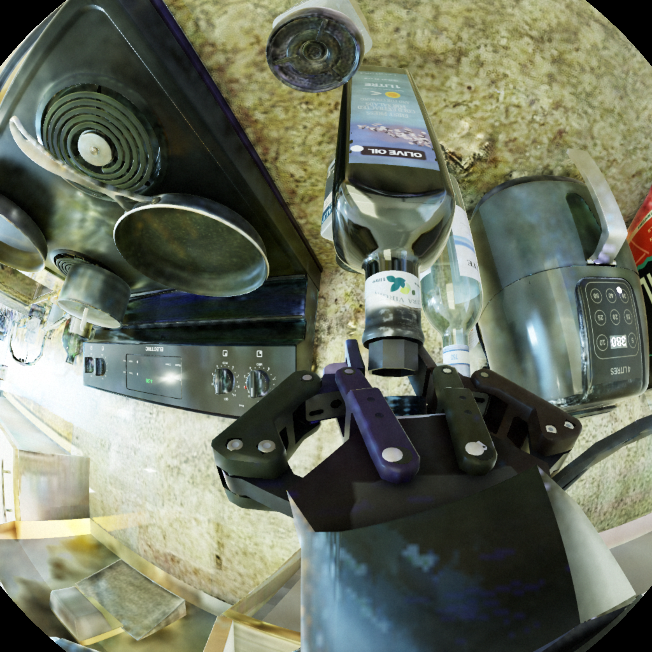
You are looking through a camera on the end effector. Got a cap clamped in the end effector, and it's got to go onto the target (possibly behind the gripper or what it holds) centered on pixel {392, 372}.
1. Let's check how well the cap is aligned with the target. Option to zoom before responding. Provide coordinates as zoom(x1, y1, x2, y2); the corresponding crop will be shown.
zoom(350, 340, 450, 440)
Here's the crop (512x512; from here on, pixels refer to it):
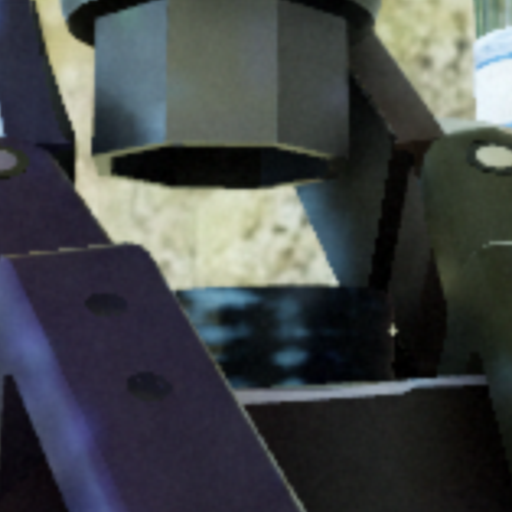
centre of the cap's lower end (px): (222, 306)
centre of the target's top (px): (218, 168)
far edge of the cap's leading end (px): (221, 323)
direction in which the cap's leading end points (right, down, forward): [0.02, -0.93, 0.36]
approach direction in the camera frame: [0.08, -0.94, 0.34]
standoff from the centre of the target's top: 14 mm
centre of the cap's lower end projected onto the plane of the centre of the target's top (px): (226, 157)
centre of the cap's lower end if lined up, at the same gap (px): (214, 311)
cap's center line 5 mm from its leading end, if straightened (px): (220, 358)
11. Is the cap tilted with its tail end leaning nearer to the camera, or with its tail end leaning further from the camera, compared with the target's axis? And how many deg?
1 degree nearer
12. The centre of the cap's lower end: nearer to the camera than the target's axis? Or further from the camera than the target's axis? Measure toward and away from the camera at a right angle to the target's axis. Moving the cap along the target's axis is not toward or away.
nearer
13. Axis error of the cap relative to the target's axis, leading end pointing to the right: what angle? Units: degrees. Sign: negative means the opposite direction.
-3
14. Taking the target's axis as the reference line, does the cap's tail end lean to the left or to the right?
right
